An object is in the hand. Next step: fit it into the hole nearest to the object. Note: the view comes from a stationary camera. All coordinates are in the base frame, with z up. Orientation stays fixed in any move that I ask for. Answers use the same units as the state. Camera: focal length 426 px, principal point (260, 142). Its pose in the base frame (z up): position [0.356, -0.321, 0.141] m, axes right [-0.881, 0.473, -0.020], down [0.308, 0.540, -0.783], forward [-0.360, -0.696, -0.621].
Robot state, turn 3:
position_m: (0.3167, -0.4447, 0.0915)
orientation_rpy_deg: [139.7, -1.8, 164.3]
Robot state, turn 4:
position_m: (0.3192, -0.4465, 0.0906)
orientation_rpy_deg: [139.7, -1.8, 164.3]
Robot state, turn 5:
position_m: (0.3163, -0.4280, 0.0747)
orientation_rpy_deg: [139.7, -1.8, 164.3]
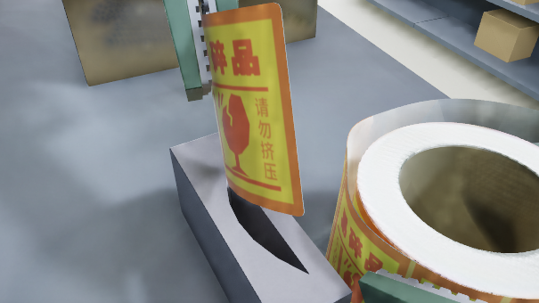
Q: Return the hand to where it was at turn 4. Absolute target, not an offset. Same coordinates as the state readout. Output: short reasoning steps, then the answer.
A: Now at (0.3163, -0.4280, 0.0747)
Move by (0.0029, -0.0185, 0.0159)
x: 0.3163 + 0.0029 = 0.3192
y: -0.4280 - 0.0185 = -0.4465
z: 0.0747 + 0.0159 = 0.0906
Final answer: (0.3192, -0.4465, 0.0906)
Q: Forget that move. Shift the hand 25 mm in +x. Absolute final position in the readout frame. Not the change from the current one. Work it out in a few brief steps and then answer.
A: Now at (0.3163, -0.4280, 0.0747)
Move by (0.0250, 0.0000, 0.0000)
x: 0.3163 + 0.0250 = 0.3413
y: -0.4280 + 0.0000 = -0.4280
z: 0.0747 + 0.0000 = 0.0747
Final answer: (0.3413, -0.4280, 0.0747)
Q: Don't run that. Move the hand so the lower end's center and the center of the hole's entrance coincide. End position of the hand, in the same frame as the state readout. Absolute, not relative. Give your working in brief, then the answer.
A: Now at (0.3163, -0.4280, 0.0747)
Move by (-0.0006, -0.0003, -0.0120)
x: 0.3163 - 0.0006 = 0.3157
y: -0.4280 - 0.0003 = -0.4283
z: 0.0747 - 0.0120 = 0.0627
Final answer: (0.3157, -0.4283, 0.0627)
